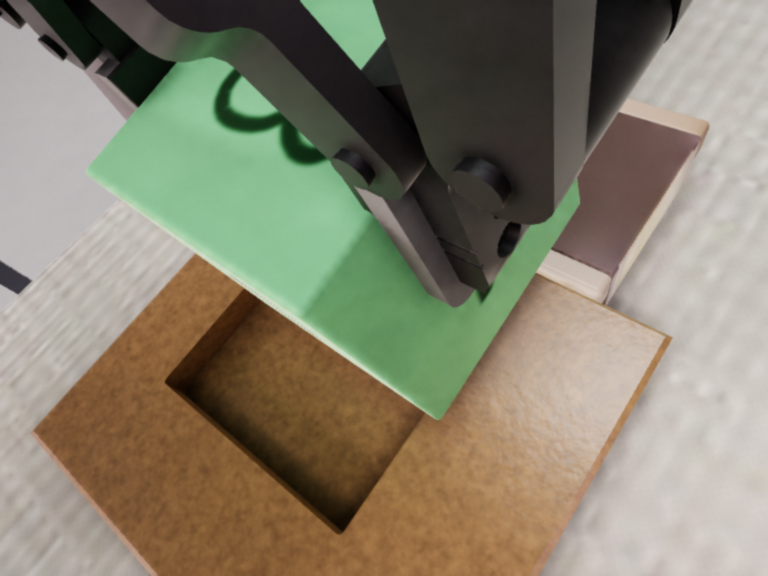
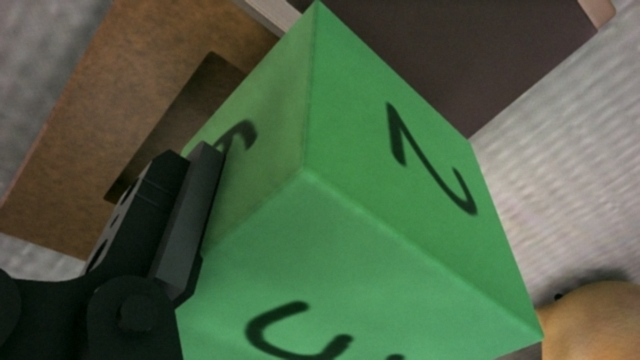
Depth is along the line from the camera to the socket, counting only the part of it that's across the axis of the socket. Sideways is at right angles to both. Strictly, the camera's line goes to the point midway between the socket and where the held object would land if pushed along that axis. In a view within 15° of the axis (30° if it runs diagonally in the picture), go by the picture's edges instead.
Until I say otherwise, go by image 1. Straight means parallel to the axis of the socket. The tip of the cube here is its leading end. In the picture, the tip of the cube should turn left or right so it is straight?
left
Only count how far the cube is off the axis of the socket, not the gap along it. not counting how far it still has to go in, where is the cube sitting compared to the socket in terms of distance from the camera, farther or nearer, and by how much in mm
farther, 6.5 mm
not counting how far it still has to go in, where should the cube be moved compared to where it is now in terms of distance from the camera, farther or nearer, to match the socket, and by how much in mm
nearer, 6.5 mm
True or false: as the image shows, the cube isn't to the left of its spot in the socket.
True
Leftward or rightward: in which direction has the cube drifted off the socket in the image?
Rightward
